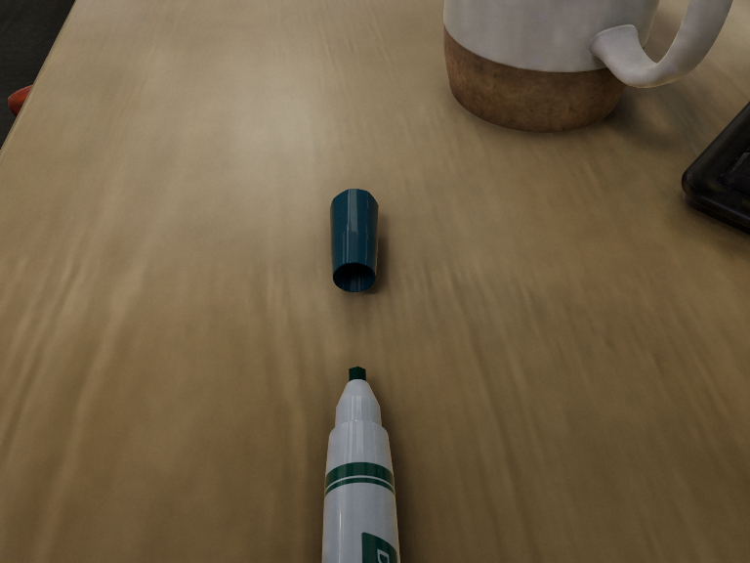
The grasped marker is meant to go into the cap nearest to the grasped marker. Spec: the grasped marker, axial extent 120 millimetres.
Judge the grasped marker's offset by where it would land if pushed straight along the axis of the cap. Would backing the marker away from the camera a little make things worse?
Yes
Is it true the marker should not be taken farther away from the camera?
Yes
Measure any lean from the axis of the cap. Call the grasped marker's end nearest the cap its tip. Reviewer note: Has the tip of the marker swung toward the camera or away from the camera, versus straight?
The tip has swung 3° away from the camera.
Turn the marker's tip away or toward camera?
toward
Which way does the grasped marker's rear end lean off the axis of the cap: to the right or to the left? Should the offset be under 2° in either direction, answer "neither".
neither
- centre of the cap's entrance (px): (354,277)
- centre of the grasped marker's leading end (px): (355,367)
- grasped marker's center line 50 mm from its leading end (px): (358,531)
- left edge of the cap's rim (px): (333,277)
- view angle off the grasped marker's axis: 50°
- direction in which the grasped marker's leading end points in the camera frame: [-0.03, -0.68, 0.73]
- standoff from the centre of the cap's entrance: 33.6 mm
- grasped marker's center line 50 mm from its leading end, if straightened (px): (355,535)
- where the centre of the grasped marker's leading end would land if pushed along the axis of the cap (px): (355,284)
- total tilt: 3°
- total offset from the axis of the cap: 3.1 mm
